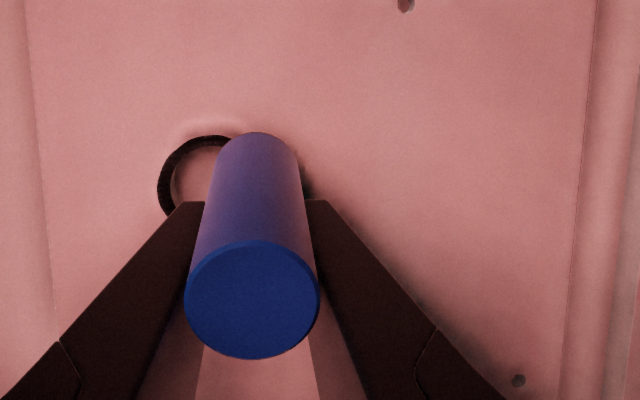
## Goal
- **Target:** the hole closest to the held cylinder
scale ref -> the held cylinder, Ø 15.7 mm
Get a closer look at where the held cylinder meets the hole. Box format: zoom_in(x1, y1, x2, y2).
zoom_in(120, 10, 450, 340)
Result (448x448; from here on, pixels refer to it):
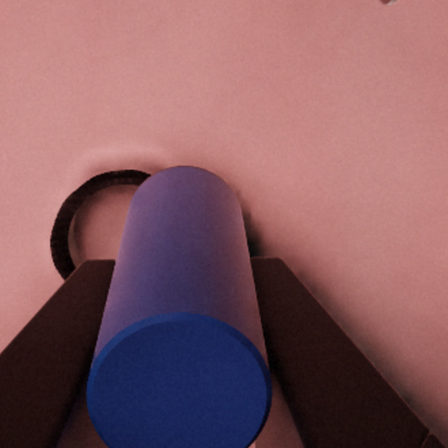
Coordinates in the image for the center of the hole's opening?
(127, 242)
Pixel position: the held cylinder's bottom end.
(185, 220)
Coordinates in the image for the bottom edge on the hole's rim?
(129, 298)
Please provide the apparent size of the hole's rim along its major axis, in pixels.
118 px
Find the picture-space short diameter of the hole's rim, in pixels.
113 px
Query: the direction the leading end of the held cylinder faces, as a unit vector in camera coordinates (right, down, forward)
[-0.08, -0.35, 0.93]
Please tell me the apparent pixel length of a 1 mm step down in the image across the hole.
6.6
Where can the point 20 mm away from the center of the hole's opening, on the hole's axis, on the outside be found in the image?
(119, 276)
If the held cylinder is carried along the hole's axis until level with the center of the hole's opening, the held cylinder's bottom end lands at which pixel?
(184, 209)
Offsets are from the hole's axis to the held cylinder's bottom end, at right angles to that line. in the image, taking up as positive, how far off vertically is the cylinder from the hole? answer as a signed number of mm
+5 mm
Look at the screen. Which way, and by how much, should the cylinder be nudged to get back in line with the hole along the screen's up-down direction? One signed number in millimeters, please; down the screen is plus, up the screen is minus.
+5 mm
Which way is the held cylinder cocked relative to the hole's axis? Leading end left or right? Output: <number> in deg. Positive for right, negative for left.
1.5
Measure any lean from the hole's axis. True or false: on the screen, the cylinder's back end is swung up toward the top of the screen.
False
